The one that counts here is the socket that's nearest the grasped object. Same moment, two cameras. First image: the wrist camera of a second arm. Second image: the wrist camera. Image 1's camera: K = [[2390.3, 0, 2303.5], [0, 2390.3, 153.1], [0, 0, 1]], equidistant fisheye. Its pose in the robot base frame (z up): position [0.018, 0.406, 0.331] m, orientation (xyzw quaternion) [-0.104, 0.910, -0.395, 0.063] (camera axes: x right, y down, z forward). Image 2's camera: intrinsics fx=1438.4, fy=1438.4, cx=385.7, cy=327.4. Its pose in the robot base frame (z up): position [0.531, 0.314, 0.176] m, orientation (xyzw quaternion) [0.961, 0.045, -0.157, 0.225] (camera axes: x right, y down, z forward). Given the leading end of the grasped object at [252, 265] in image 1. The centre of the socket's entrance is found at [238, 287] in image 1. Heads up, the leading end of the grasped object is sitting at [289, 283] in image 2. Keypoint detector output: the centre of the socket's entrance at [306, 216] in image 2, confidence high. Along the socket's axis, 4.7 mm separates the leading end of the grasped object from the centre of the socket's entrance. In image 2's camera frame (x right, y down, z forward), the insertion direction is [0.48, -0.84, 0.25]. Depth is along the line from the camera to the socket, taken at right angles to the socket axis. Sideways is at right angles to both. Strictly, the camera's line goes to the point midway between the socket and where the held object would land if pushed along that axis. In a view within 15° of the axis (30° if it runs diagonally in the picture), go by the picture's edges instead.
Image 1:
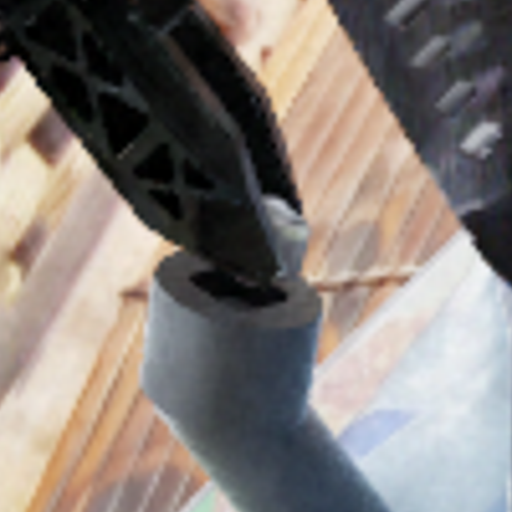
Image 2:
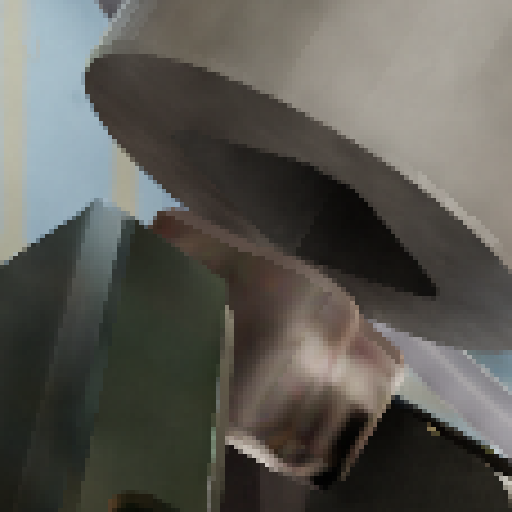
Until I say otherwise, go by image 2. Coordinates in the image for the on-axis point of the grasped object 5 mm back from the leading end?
[255, 338]
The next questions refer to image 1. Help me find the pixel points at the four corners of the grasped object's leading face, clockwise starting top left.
[197, 247], [258, 242], [306, 283], [245, 289]
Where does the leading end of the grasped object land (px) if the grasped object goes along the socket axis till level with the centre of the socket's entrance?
[248, 286]
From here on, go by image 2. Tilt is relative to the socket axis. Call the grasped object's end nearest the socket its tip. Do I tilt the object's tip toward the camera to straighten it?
No.
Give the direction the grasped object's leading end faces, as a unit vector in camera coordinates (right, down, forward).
[0.51, -0.84, 0.19]
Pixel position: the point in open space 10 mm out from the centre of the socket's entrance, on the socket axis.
[240, 325]
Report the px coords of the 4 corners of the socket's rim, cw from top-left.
[154, 121], [344, 172], [454, 308], [276, 250]
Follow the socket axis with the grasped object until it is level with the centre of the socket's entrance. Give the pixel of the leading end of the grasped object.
[319, 233]
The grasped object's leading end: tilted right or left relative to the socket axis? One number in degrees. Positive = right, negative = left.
1
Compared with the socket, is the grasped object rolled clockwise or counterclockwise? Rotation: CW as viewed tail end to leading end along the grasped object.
clockwise
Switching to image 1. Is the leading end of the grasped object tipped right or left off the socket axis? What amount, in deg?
left, 4 deg
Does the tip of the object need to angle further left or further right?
Further right
